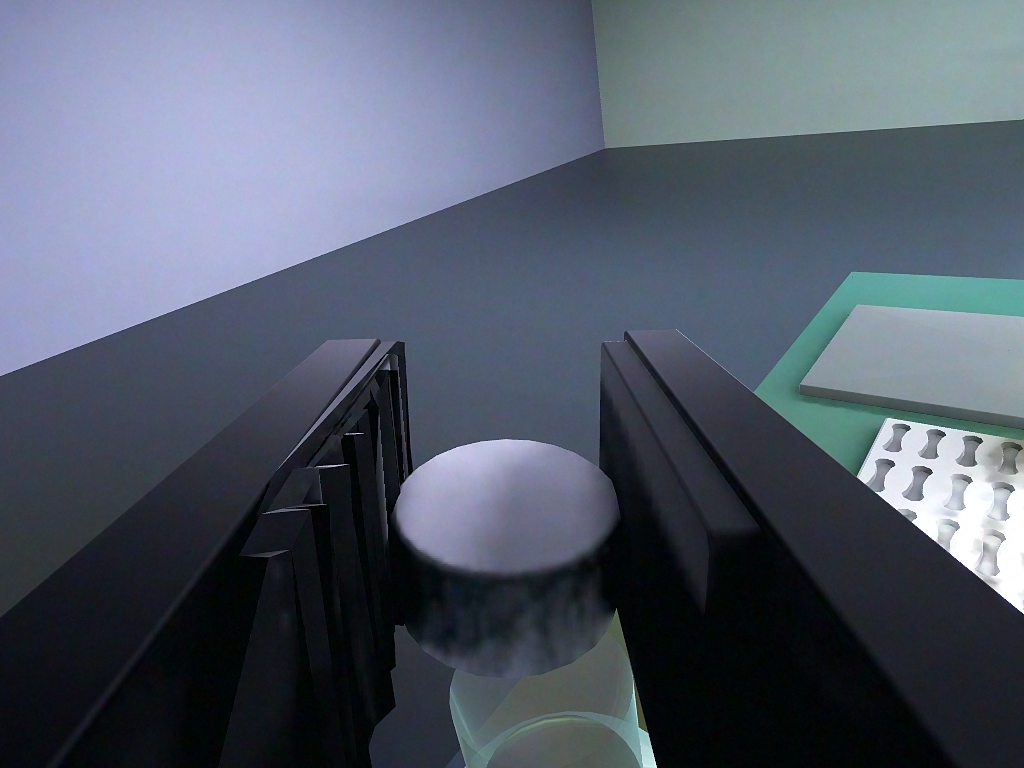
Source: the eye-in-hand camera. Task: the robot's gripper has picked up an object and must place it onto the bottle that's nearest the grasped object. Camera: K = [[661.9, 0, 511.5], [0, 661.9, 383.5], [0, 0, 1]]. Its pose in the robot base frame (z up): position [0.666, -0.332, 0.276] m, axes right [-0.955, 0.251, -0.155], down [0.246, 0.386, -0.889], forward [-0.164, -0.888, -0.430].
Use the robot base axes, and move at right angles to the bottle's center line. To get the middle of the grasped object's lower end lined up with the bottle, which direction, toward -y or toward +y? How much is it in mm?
3.4 mm +y
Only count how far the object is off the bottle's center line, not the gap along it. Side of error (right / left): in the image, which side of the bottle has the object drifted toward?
Left
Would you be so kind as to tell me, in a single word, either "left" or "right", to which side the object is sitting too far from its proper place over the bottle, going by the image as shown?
left
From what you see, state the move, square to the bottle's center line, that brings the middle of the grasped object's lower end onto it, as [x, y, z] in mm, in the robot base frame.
[-1.2, 3.4, 0.0]
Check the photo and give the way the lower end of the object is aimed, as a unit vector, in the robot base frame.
[0.13, -0.04, -0.99]
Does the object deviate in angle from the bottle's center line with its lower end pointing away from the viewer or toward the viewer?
away
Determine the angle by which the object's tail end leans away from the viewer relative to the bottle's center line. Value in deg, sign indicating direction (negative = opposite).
-2
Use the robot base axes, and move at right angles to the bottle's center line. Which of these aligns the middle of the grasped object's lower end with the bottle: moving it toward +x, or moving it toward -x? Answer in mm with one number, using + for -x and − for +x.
1.2
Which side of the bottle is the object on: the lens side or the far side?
the far side
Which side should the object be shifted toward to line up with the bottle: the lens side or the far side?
the lens side
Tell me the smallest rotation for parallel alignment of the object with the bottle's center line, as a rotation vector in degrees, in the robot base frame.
[3, 8, 0]
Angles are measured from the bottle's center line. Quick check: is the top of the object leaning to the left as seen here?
No.
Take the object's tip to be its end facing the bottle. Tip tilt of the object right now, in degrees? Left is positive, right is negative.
+8°
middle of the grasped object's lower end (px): (508, 594)
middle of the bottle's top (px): (540, 681)
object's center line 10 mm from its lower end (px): (506, 525)
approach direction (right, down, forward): [0.16, 0.89, 0.43]
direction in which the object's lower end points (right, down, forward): [0.01, 0.90, 0.44]
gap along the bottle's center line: 11.4 mm
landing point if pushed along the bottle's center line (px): (523, 663)
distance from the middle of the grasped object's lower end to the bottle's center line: 3.6 mm
